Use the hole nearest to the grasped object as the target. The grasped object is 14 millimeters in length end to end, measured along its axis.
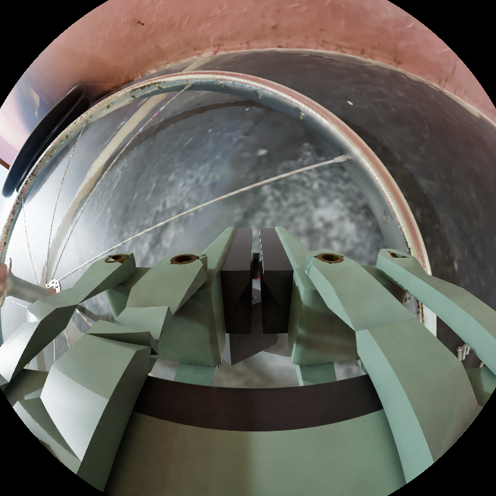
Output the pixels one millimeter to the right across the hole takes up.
2.0

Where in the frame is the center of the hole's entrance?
(249, 297)

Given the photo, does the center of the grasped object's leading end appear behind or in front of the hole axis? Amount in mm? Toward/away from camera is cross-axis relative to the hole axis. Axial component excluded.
behind, 6.7 mm

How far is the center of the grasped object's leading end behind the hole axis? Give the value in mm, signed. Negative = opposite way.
6.7

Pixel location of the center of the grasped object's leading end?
(255, 279)

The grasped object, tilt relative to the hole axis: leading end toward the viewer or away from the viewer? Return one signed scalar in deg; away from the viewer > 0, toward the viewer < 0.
-7

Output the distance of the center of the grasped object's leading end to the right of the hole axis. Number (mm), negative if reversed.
3.3

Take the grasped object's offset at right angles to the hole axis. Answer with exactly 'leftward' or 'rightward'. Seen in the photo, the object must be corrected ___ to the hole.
leftward

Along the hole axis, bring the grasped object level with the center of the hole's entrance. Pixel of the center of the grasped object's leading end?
(256, 293)

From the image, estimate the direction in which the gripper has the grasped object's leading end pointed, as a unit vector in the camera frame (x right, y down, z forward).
[0.00, 1.00, -0.02]
